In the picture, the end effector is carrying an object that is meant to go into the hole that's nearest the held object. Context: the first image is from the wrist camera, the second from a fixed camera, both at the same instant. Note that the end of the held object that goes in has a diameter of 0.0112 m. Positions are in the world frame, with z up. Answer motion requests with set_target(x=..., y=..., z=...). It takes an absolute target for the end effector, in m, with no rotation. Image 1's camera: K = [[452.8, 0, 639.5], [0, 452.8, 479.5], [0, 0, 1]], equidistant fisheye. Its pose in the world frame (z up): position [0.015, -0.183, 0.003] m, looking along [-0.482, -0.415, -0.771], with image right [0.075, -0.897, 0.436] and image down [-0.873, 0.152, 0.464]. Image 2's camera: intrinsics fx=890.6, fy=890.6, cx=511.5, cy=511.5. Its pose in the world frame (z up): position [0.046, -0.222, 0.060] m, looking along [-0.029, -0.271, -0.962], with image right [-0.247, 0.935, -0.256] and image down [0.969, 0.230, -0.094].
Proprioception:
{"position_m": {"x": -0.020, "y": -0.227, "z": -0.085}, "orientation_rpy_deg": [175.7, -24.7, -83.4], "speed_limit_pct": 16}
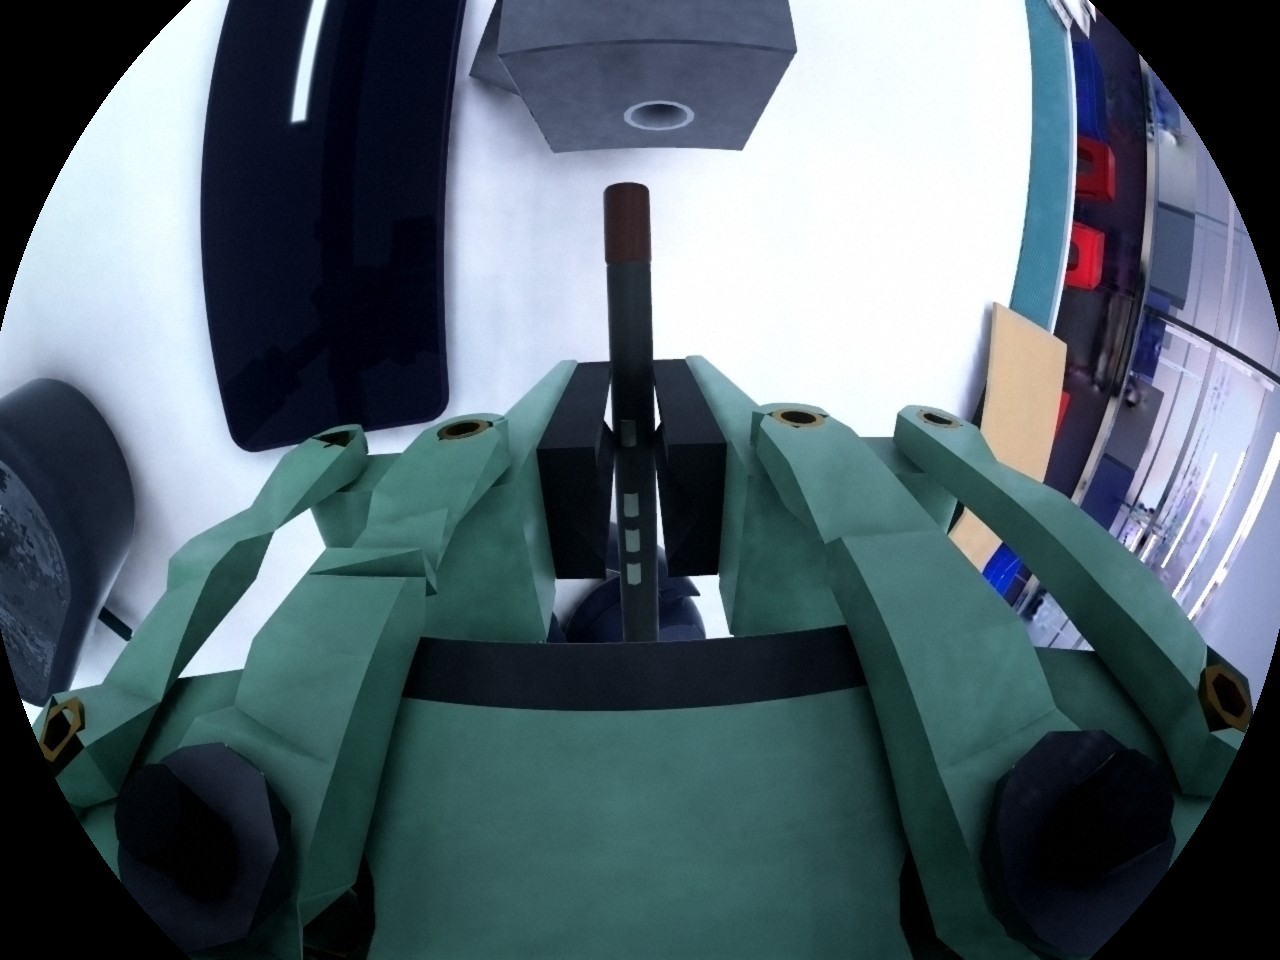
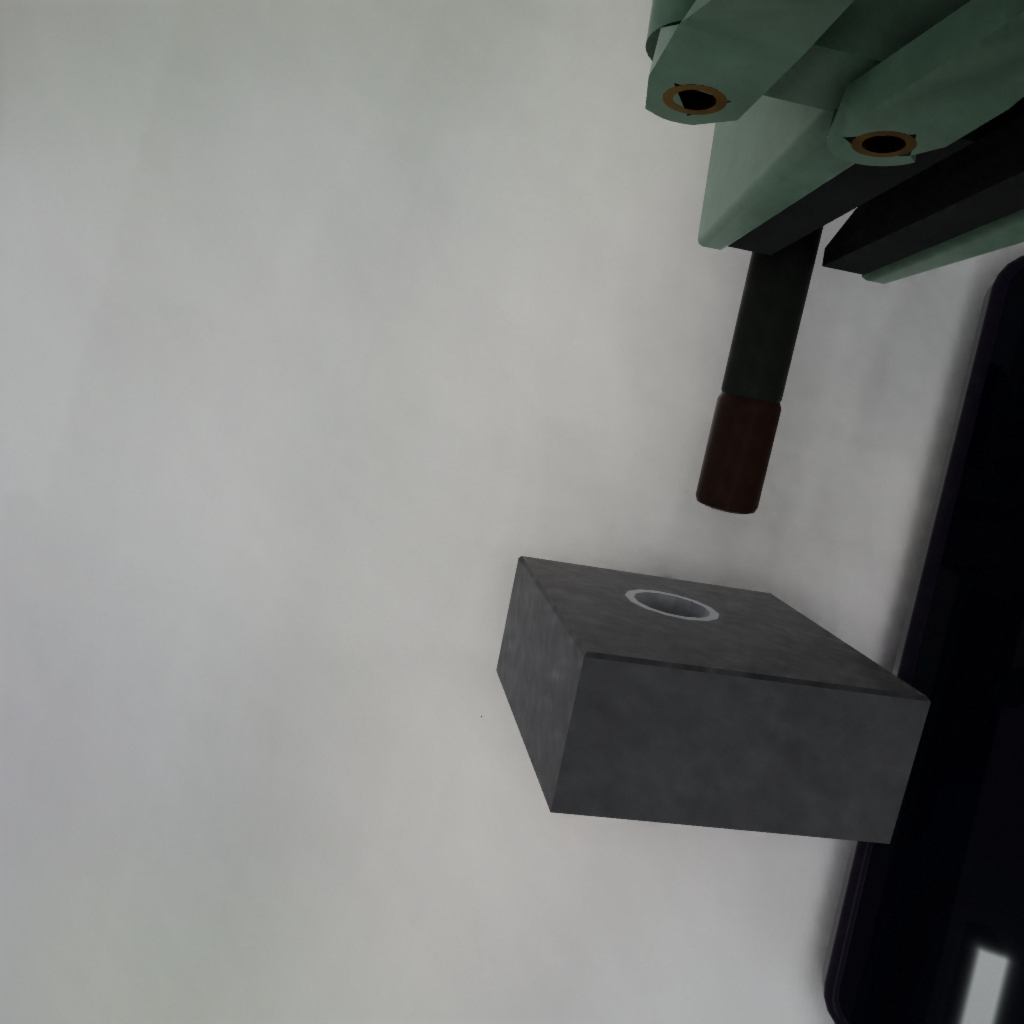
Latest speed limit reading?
16%
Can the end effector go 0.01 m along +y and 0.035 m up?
set_target(x=-0.020, y=-0.217, z=-0.050)
